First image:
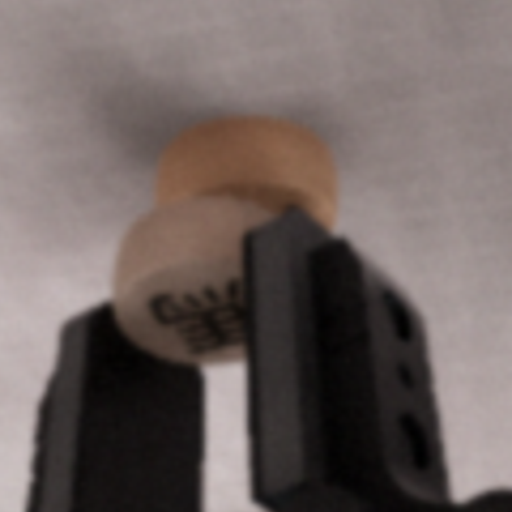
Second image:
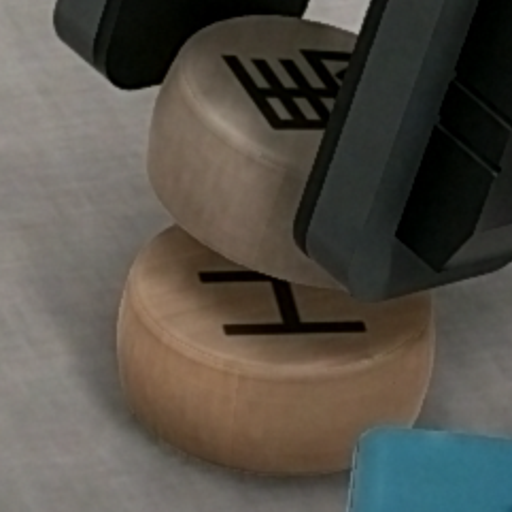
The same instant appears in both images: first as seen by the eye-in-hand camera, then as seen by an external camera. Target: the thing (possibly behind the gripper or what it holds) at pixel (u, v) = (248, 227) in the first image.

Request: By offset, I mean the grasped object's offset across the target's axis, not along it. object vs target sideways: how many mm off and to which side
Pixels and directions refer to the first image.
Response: 5.1 mm, left
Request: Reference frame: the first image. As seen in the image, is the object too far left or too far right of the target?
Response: Too far left
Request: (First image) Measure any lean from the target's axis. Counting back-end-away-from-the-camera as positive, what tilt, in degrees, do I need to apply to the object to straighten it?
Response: 12 degrees
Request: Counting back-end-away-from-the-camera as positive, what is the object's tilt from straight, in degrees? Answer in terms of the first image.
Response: -12 degrees
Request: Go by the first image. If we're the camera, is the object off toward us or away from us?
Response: toward us
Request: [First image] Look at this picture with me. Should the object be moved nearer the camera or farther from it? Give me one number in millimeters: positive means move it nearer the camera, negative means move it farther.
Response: -0.6 mm
